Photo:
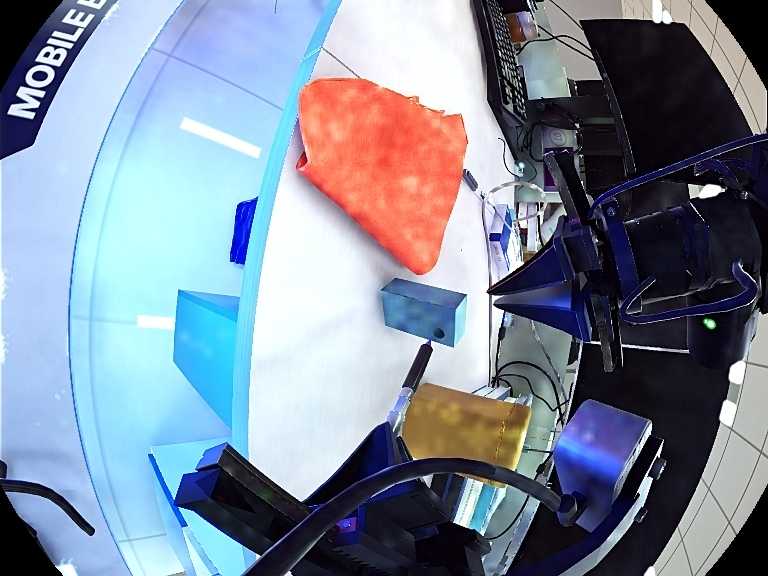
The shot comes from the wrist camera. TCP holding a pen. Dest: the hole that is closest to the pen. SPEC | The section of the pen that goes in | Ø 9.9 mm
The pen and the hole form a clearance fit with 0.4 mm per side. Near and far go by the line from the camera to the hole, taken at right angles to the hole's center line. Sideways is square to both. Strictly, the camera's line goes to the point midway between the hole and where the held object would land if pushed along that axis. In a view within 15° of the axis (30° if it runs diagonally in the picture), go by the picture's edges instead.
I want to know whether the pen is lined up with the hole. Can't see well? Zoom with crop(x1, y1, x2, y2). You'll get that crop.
crop(370, 300, 470, 400)
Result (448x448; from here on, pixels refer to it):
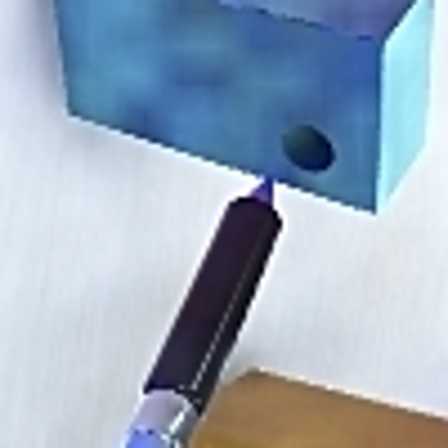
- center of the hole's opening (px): (307, 148)
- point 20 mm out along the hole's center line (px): (254, 216)
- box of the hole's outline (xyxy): [280, 124, 333, 172]
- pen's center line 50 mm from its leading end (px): (175, 396)
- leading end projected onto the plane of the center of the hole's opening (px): (308, 129)
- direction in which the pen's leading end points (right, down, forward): [0.38, -0.50, 0.78]
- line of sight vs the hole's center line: 46.1 deg
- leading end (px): (270, 178)

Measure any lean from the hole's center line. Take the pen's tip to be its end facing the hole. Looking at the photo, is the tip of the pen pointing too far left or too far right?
It's pointing too far left.

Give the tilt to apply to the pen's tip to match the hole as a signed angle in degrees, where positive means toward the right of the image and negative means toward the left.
+10.8°
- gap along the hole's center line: 14.9 mm

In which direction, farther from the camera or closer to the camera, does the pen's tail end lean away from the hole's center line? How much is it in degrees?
closer, 5.9 deg

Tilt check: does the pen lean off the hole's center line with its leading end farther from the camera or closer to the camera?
farther
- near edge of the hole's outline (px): (320, 132)

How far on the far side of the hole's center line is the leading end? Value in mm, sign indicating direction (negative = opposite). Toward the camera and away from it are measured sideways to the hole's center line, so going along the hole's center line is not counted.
-4.2

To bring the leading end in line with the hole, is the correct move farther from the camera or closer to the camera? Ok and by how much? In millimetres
farther, 4.2 mm
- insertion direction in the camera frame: [0.57, -0.47, 0.68]
